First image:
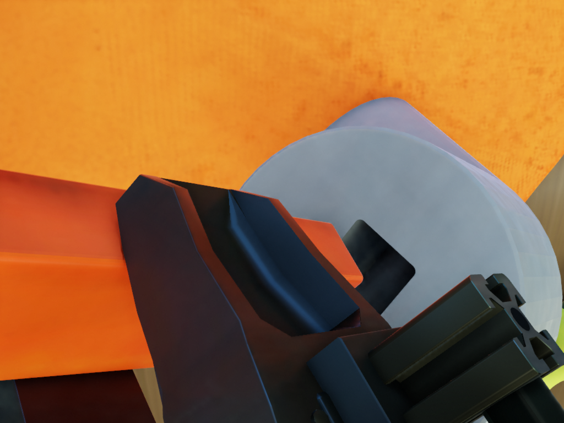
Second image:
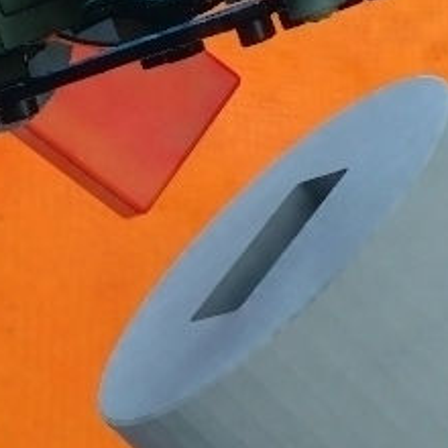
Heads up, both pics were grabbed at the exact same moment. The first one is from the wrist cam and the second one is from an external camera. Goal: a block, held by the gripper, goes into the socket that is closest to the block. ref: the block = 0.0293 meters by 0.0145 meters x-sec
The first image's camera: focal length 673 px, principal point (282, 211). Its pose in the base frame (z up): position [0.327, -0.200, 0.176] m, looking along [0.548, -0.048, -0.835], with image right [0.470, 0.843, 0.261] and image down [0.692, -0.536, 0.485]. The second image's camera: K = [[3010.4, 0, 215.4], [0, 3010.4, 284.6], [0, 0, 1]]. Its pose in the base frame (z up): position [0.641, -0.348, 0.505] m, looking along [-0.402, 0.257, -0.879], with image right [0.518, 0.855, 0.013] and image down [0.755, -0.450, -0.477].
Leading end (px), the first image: (302, 291)
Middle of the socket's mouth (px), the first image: (343, 297)
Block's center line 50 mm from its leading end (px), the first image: (98, 285)
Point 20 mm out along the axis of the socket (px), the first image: (302, 300)
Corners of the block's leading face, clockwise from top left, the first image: (245, 302), (333, 221), (368, 279), (272, 359)
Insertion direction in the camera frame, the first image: [0.51, 0.08, 0.86]
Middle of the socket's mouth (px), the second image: (268, 245)
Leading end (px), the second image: (186, 151)
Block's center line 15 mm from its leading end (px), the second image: (116, 97)
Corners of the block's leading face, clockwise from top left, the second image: (225, 87), (246, 78), (145, 217), (127, 223)
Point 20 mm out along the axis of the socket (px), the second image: (188, 163)
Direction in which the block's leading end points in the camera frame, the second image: [0.79, 0.60, 0.16]
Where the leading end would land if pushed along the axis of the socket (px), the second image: (272, 238)
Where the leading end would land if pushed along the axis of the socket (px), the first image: (346, 289)

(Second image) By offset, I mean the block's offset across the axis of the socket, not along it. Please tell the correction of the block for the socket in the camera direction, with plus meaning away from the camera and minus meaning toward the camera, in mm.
-1 mm

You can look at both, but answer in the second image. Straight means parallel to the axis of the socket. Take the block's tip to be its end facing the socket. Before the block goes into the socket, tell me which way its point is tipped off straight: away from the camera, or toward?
Toward

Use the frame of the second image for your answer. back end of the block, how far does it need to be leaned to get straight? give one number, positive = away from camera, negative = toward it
-6°

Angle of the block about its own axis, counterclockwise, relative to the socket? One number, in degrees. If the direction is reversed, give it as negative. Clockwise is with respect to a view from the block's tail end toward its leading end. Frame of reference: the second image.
-13

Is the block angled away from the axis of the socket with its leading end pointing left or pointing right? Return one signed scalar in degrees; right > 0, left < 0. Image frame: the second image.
8
